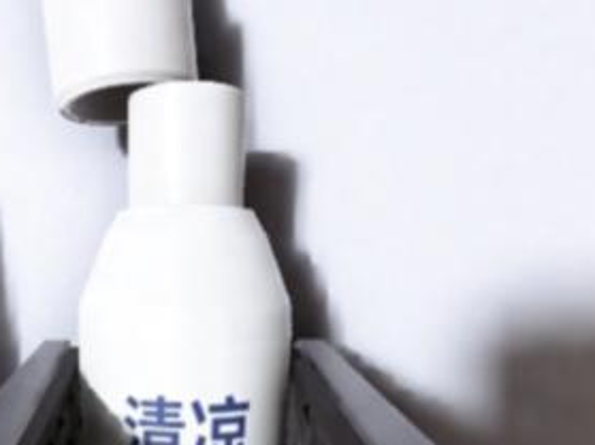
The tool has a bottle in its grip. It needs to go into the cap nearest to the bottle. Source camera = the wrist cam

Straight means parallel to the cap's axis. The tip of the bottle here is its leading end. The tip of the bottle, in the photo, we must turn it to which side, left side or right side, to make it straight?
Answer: left

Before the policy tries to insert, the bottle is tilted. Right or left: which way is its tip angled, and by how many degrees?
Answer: Right, 6 degrees

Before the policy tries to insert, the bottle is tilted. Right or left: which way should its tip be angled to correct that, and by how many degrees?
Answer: Left, 6 degrees

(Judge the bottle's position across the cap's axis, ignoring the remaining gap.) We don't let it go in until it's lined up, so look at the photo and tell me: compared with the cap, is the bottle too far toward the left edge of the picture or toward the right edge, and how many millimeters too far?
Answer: Toward the right edge, 8 mm

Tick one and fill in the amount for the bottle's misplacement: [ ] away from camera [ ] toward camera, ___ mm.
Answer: Toward camera, 5 mm
